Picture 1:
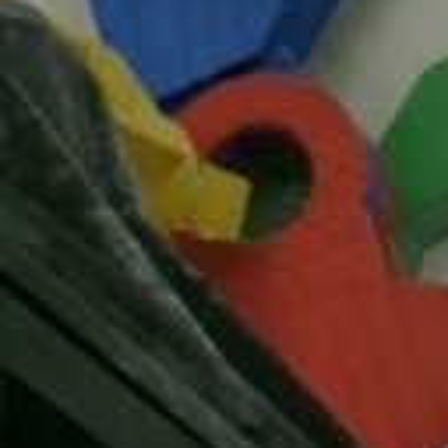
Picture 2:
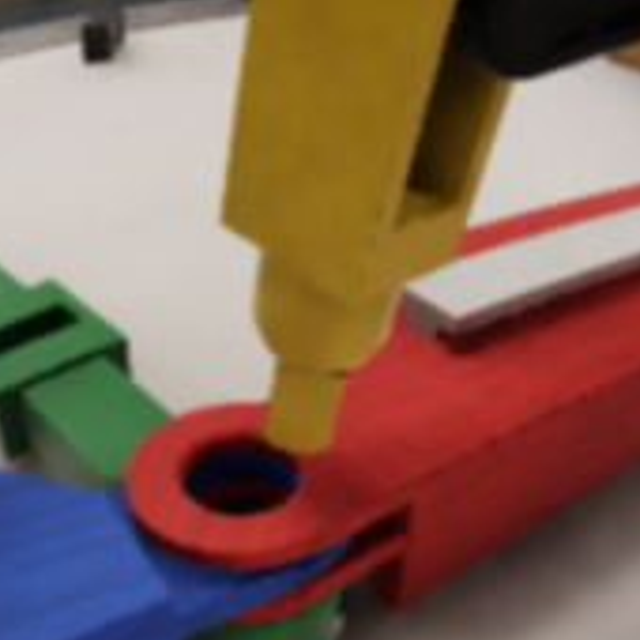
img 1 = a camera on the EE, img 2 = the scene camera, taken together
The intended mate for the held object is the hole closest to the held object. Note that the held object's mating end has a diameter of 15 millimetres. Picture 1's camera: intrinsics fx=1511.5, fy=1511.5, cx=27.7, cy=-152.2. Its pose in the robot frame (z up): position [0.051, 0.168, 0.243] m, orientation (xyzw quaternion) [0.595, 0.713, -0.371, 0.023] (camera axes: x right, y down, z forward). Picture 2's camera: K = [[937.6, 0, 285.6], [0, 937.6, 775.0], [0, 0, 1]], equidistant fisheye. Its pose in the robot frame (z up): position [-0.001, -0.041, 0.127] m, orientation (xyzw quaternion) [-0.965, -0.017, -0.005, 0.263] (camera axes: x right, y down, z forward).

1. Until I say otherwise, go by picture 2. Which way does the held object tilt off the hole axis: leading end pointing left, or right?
Left
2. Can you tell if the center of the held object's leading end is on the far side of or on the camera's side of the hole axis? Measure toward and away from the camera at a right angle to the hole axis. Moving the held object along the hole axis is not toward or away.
Camera's side
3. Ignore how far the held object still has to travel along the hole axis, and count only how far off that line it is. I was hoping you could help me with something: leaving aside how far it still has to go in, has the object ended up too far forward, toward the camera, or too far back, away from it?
forward
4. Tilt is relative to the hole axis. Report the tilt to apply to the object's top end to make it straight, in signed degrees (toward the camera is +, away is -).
-4.2°
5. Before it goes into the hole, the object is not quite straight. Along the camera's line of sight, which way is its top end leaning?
Toward the camera
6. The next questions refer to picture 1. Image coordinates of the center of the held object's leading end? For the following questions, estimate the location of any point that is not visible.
[207, 208]
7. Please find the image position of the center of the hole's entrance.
[252, 179]
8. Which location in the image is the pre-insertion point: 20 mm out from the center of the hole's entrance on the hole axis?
[202, 132]
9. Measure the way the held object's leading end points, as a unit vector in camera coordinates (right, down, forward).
[0.56, 0.38, 0.73]
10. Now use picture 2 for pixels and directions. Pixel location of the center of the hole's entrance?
[241, 470]
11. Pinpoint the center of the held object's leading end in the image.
[297, 423]
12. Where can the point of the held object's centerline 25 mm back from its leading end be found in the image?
[328, 283]
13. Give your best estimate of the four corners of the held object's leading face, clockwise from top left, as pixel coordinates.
[276, 390], [326, 399], [319, 460], [265, 450]
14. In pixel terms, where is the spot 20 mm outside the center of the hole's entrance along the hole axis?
[238, 363]
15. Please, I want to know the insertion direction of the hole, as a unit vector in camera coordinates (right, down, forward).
[-0.02, 0.51, 0.86]
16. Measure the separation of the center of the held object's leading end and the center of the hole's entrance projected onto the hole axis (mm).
10.3
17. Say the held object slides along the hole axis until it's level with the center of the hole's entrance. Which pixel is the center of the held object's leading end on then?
[295, 476]
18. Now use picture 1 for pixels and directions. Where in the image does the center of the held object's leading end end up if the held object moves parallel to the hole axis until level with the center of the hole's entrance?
[234, 230]
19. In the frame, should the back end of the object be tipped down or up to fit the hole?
up
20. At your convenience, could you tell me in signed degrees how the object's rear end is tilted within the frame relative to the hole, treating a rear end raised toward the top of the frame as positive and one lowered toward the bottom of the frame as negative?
-5.8°
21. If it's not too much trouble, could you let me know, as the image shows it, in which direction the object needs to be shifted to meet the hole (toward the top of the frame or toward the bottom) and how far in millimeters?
Toward the top of the frame, 7.4 mm
